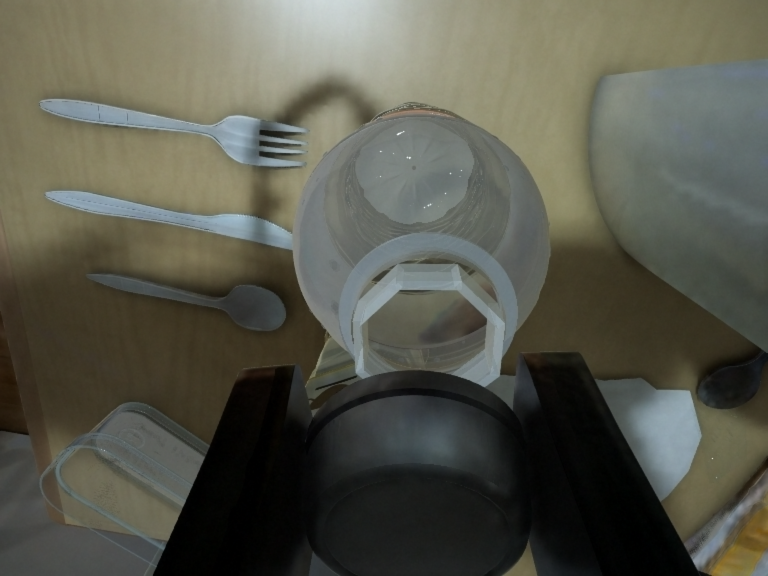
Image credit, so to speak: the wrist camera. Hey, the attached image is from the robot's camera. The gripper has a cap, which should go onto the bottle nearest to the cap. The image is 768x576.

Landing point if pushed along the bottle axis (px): [413, 394]
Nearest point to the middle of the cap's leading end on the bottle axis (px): [431, 406]
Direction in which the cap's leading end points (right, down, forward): [0.05, -0.48, 0.87]
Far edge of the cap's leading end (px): [417, 523]

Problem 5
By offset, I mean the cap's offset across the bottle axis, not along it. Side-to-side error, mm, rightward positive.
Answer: -2.4 mm

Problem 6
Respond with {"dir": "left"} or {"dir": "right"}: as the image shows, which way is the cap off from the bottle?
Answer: {"dir": "left"}
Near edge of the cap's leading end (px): [410, 369]
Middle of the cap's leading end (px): [414, 456]

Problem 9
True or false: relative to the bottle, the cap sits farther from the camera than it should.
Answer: True

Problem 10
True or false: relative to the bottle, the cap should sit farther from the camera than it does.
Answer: False
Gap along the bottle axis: 0.0133 m
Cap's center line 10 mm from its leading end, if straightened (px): [414, 523]

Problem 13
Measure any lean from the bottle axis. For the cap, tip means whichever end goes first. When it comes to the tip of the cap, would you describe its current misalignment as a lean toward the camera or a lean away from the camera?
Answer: Toward

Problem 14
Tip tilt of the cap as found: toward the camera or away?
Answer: As found, the tip is tilted 5° toward the camera.
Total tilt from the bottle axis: 5°
